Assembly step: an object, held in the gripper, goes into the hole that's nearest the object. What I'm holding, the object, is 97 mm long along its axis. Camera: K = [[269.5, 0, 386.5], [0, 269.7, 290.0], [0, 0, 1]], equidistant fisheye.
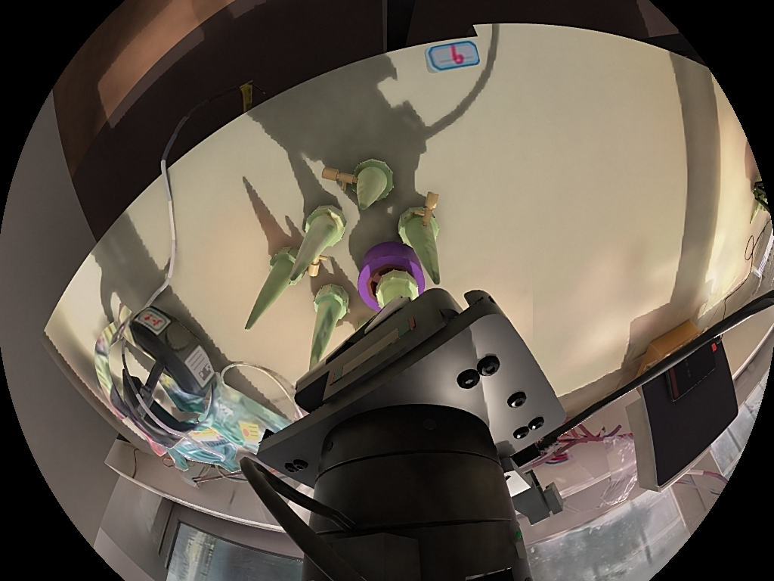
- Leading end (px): (397, 288)
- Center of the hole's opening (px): (391, 286)
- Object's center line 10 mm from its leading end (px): (397, 294)
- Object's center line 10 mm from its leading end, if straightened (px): (397, 295)
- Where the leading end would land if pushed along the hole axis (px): (396, 285)
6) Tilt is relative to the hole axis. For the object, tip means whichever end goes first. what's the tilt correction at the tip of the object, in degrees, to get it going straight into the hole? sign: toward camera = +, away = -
+8°
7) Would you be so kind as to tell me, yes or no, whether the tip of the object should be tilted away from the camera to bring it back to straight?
No
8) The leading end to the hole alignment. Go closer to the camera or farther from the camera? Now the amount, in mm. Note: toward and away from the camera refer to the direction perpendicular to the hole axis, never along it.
0.0 mm
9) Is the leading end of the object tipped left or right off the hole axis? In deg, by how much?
0 deg
